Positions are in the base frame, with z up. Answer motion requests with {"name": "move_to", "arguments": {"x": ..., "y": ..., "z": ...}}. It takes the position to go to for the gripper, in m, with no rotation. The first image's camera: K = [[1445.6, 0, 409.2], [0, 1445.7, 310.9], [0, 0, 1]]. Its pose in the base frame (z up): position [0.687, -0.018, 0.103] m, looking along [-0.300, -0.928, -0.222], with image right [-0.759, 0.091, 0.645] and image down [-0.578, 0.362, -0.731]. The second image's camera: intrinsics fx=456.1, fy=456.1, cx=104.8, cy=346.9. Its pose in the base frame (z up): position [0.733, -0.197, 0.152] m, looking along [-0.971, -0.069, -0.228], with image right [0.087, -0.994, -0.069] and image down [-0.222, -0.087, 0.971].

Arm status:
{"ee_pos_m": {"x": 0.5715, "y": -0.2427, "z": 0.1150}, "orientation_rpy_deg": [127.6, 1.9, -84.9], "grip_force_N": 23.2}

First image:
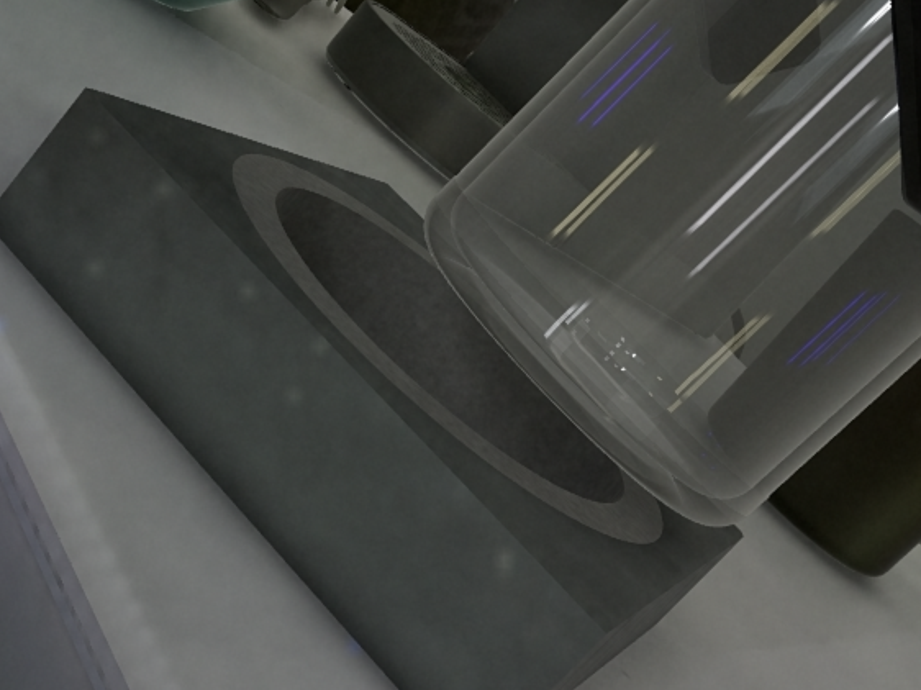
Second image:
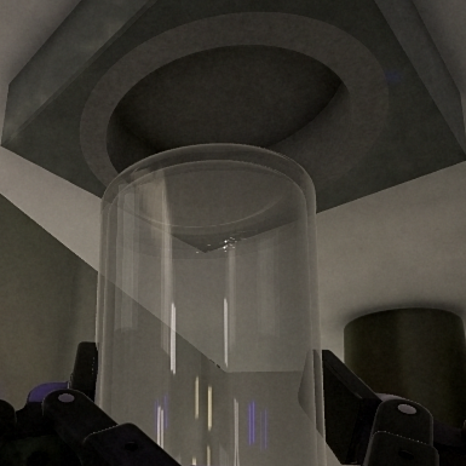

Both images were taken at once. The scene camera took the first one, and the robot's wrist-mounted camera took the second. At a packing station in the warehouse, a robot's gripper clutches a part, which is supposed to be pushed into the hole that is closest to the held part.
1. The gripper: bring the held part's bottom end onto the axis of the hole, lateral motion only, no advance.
{"name": "move_to", "arguments": {"x": 0.5908, "y": -0.2431, "z": 0.1150}}
